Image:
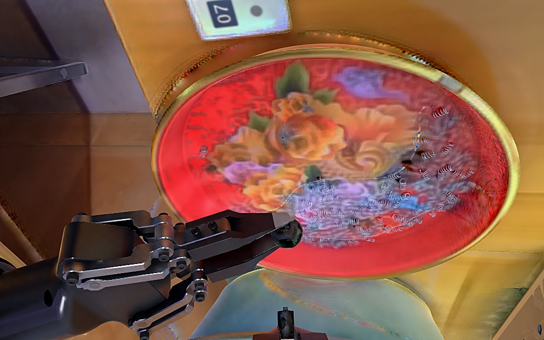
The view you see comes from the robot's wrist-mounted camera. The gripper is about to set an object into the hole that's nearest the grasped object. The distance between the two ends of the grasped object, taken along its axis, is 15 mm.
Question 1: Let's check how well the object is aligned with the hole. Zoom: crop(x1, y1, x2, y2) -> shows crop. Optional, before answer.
crop(230, 160, 410, 340)
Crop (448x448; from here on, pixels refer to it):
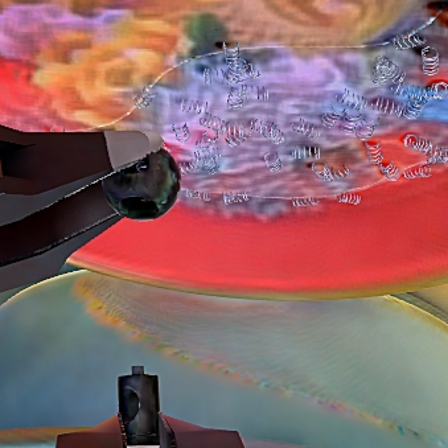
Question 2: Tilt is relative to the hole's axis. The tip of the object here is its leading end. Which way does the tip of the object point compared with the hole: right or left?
Left
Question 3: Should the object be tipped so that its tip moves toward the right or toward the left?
Its tip should move toward the right.
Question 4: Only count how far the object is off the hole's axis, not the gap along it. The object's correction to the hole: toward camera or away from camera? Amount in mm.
Away from camera, 2 mm.
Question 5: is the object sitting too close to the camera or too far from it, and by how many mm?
too close to the camera, 2 mm
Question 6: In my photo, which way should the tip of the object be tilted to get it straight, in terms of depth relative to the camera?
Away from the camera
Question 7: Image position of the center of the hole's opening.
(138,207)
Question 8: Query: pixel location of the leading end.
(137,366)
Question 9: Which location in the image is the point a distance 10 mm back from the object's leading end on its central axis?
(139,418)
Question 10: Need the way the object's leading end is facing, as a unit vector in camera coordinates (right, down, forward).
[-0.03, -0.90, 0.43]
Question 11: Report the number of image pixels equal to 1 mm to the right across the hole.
4.4
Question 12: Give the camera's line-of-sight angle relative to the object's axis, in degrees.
82°
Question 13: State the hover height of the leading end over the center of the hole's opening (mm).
38 mm
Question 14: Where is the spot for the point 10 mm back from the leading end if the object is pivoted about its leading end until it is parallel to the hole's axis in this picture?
(132,415)
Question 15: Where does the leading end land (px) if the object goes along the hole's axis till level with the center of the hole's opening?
(155,203)
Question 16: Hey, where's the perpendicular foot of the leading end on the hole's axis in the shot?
(119,368)
